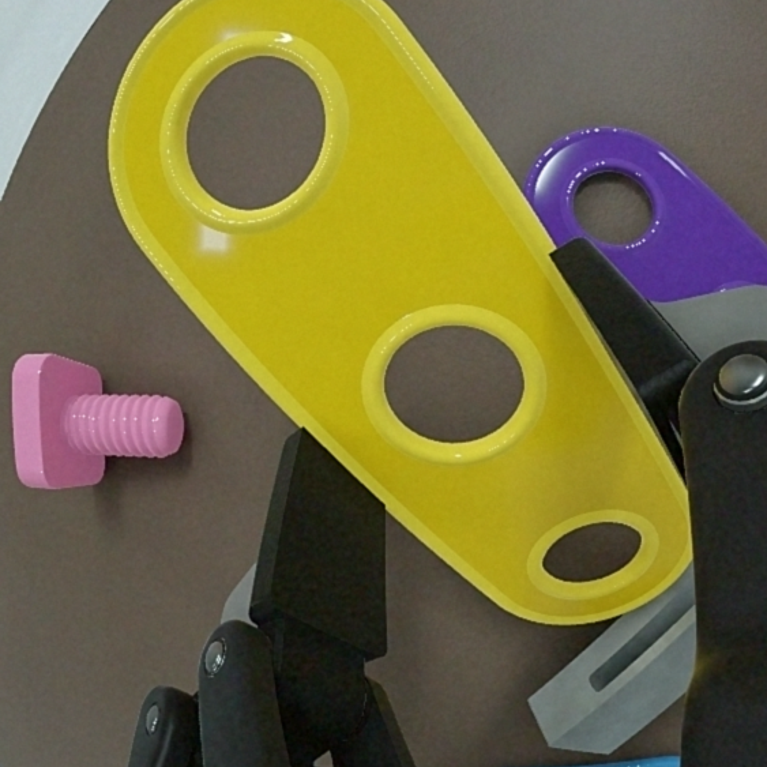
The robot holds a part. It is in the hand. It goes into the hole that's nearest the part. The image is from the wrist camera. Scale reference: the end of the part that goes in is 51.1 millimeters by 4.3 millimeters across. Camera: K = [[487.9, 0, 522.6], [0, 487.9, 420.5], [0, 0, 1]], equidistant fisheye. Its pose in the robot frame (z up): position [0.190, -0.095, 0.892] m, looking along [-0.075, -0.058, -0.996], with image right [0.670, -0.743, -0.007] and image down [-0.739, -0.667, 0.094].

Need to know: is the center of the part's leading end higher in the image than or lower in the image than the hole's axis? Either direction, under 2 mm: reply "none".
none
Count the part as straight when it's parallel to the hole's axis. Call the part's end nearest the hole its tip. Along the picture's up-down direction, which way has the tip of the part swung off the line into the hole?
Downward
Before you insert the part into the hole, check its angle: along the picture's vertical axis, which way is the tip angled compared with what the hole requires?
Down
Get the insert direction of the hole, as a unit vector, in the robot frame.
[0.00, -0.89, -0.46]
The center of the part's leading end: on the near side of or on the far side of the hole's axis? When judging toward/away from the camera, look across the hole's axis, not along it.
Far side
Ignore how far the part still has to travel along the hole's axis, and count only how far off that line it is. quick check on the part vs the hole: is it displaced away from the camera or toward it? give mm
away from the camera, 8.9 mm
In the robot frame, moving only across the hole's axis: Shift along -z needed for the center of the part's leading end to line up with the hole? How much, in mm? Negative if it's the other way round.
-7.6
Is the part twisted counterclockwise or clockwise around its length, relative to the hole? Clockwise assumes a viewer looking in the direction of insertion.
Clockwise
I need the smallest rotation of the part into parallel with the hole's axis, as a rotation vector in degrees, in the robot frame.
[0, -5, 10]
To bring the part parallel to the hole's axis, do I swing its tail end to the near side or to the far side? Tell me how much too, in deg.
Far side, 4°
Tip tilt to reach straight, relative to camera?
4° toward the camera.
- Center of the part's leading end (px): [634, 603]
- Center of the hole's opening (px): [663, 621]
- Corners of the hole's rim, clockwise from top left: [586, 678], [728, 539], [743, 553], [596, 694]
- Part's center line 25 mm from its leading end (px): [595, 557]
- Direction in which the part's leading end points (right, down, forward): [0.52, 0.68, 0.51]
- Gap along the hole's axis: 3.0 mm
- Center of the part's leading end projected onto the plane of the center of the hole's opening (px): [640, 606]
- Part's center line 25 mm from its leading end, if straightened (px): [579, 571]
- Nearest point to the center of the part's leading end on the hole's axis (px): [658, 618]
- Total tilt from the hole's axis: 11°
